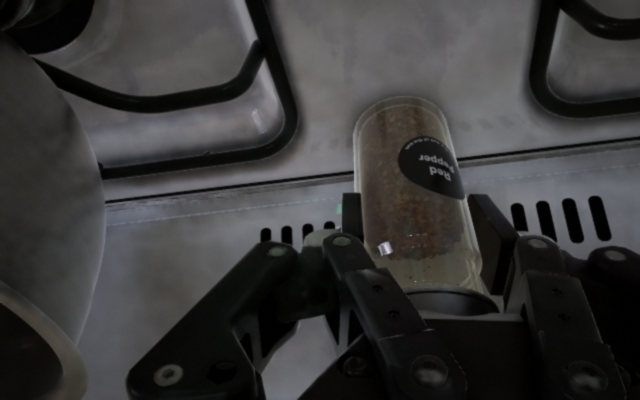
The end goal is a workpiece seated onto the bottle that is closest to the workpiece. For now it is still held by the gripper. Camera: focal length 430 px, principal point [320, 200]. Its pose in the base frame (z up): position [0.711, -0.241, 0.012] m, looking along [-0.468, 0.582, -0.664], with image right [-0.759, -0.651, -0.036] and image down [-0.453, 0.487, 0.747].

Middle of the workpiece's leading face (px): [425, 319]
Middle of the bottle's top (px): [423, 312]
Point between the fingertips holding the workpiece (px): [411, 214]
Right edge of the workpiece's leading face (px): [499, 314]
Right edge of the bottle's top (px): [486, 307]
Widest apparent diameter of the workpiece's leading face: 145 px
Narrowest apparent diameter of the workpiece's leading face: 64 px
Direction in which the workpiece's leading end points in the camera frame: [0.04, -0.75, 0.66]
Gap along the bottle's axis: 1.7 mm
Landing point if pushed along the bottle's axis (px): [424, 314]
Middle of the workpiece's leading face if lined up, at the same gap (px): [424, 317]

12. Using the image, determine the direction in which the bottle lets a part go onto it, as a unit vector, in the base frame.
[0.00, 0.00, -1.00]

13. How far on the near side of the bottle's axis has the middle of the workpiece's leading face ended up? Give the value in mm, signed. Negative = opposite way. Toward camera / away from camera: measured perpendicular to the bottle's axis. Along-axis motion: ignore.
-1.8

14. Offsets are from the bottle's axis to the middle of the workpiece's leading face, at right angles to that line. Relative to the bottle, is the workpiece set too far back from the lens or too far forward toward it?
Too far back from the lens, 1.8 mm.

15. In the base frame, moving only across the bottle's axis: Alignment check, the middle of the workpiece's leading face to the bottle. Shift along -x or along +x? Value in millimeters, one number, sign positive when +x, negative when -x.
1.6

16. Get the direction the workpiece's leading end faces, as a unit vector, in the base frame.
[0.00, -0.01, -1.00]

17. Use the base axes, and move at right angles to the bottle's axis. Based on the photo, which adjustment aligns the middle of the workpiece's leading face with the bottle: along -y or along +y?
-y

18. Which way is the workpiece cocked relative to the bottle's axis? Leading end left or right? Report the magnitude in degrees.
0°

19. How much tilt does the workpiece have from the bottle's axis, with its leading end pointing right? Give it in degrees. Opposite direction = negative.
0
